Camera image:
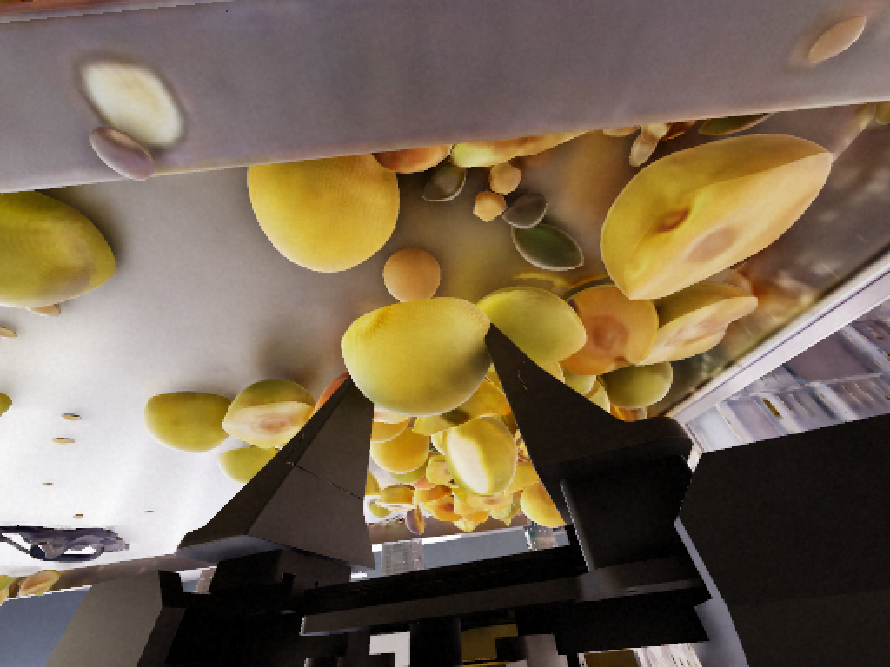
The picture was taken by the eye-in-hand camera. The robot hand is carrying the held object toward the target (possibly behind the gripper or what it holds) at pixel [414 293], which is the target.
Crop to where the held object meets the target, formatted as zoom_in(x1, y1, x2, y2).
zoom_in(290, 240, 510, 460)
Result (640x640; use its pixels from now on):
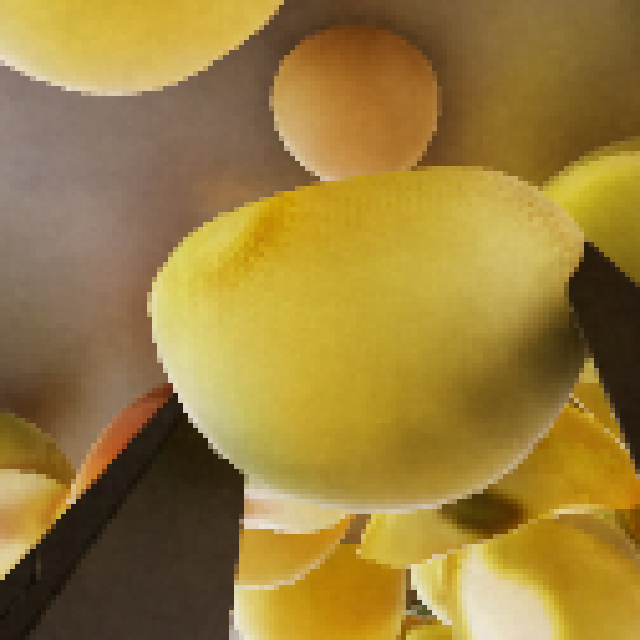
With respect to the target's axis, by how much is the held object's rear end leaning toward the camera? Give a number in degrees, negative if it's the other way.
0
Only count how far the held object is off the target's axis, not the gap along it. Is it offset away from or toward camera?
Toward
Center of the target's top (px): [361, 155]
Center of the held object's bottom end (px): [376, 300]
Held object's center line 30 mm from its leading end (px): [396, 486]
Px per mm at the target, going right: 5.8
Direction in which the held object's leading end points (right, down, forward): [-0.14, -0.79, 0.60]
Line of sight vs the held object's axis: 54 degrees
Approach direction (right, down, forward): [-0.13, -0.79, 0.60]
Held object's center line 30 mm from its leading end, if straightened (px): [393, 487]
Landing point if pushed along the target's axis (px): [361, 141]
